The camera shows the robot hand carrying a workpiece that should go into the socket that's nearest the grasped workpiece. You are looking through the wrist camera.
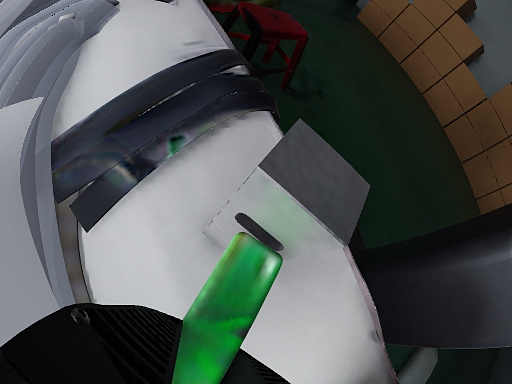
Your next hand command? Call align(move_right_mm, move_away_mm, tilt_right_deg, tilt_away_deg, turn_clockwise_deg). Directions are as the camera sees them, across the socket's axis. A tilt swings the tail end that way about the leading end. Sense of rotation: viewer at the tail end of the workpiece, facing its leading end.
align(-3.4, -4.1, -5, 3, 6)
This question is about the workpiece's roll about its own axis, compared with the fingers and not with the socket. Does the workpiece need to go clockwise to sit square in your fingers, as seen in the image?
Yes
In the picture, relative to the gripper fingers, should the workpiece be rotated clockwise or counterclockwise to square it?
It should be rotated clockwise.
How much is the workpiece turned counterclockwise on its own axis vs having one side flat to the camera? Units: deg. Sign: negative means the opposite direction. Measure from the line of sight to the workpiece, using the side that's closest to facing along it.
-9
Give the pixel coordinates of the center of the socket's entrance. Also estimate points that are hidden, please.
[259, 233]
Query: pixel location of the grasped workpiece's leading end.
[260, 244]
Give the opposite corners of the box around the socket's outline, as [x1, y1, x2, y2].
[234, 212, 284, 251]
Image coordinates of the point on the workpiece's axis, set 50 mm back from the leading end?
[198, 351]
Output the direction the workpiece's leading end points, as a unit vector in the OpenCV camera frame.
[0.45, -0.69, 0.56]
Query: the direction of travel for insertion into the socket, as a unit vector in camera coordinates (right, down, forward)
[0.54, -0.68, 0.50]
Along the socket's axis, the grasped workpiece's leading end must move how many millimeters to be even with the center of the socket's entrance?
2 mm
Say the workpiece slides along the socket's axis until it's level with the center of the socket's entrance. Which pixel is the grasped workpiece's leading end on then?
[263, 240]
